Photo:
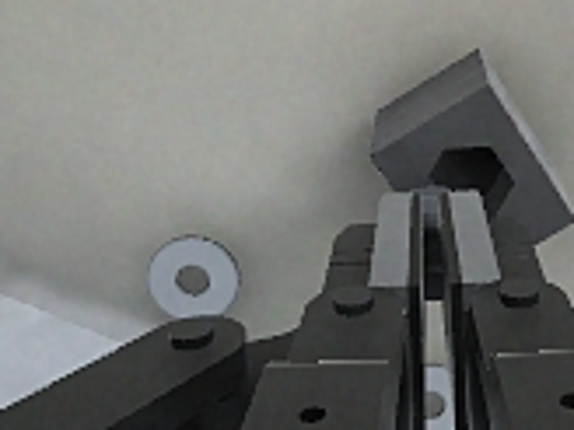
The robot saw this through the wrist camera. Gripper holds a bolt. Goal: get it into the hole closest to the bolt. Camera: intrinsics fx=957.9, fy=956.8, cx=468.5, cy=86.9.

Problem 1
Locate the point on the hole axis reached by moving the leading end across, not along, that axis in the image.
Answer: [470, 200]
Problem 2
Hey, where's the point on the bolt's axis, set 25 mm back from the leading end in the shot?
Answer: [433, 281]
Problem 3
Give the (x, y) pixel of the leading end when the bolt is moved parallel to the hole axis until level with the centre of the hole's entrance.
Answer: [430, 202]
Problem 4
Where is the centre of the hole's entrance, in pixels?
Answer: [468, 185]
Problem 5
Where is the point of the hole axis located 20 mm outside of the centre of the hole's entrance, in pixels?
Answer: [474, 227]
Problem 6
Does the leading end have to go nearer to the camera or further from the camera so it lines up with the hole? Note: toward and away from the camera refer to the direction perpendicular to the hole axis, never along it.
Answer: Nearer
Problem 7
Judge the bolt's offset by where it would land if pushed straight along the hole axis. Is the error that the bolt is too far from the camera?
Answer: Yes
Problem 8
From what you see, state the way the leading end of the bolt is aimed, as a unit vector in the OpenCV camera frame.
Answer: [-0.06, -0.26, 0.96]
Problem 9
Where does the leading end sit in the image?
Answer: [430, 217]
